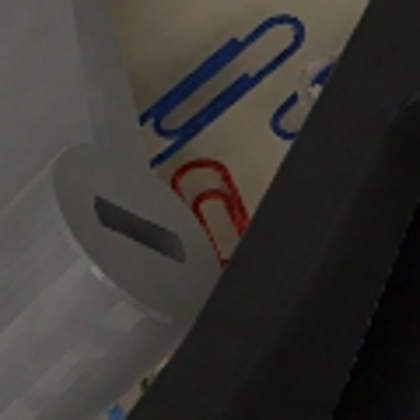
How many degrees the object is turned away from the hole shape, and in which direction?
8° clockwise

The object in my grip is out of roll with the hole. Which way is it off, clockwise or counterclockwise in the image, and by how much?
Clockwise, by 8°.

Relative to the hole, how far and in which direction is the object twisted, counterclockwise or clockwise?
It's twisted 8° clockwise.

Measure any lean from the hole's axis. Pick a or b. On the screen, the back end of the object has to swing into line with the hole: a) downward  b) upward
b

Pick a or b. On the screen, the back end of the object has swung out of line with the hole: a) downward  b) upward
a

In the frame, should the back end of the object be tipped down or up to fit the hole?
up

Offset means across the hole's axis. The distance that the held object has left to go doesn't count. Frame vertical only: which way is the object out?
Toward the bottom

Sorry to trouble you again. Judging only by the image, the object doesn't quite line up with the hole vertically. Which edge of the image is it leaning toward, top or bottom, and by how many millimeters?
Bottom, 2.1 mm

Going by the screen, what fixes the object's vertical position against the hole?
Bring it higher

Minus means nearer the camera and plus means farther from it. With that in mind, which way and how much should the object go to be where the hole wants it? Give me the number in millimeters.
-1.8 mm

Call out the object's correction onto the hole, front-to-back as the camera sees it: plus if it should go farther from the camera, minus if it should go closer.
-1.8 mm

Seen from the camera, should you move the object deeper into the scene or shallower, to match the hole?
Shallower
